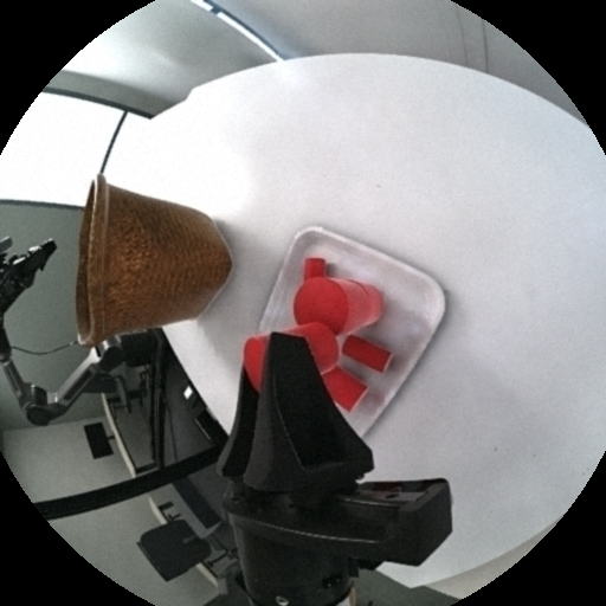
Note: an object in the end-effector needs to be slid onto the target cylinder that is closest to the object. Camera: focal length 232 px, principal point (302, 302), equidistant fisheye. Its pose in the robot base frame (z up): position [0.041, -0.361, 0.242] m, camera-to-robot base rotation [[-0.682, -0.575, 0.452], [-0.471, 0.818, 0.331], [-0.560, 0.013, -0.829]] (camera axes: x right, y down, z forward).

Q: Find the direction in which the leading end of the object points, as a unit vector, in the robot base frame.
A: [-0.13, -0.22, -0.97]
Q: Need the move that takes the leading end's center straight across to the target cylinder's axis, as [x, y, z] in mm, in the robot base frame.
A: [18.2, -19.1, 0.0]
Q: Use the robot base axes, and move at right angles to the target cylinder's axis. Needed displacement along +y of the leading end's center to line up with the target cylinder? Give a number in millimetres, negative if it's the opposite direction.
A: -19.1
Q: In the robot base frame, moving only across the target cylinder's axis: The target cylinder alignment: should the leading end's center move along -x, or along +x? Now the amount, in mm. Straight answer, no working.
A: +x, 18.2 mm
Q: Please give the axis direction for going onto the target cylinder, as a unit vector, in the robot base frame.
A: [0.00, 0.00, -1.00]
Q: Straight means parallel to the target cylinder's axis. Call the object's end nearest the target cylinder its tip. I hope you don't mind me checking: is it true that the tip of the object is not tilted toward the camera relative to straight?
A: No
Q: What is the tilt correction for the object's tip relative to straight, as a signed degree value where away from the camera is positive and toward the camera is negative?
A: +15°
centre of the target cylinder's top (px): (318, 308)
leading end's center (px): (319, 347)
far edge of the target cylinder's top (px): (293, 315)
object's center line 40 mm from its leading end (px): (271, 363)
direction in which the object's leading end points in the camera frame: [0.74, -0.12, 0.67]
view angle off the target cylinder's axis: 30°
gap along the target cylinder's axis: 5.4 mm
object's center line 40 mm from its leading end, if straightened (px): (282, 359)
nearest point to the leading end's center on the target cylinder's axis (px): (314, 308)
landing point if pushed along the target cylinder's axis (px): (323, 345)
